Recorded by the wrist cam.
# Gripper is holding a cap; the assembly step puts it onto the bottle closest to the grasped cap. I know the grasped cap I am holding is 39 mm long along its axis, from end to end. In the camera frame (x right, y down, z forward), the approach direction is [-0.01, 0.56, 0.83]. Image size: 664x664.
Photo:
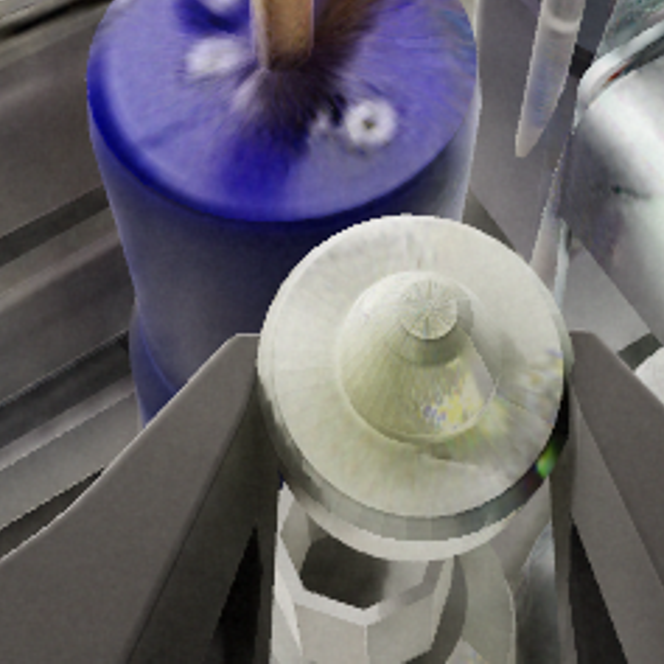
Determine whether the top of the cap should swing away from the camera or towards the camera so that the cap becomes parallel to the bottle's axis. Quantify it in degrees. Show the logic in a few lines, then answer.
If it were straight, the cap would be seen about 24° from end-on
It's seen about 10° from end-on
Its top leans 24 - 10 = 14° towards the camera, so its bottom points away from the camera
=> away, 14°
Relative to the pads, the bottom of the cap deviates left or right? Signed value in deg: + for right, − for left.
-1
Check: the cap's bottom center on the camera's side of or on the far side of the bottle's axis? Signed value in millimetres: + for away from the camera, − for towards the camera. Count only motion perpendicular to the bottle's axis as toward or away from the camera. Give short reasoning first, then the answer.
Bottom at [407, 420], bottle at [359, 530]
Gap along the axis ≈ 24.0 mm
Pushed straight on, it lands at [406, 525]
Its miss has a component of 3.9 px away from the camera
Scale that way ≈ 10.21 px/mm
Offset = 3.9 / 10.21 = 0.4 mm
=> +0.4
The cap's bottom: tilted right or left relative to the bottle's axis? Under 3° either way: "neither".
neither
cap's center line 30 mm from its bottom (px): [412, 336]
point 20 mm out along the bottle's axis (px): [354, 446]
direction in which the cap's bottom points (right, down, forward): [-0.01, 0.34, 0.94]
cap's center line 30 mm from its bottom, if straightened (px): [411, 230]
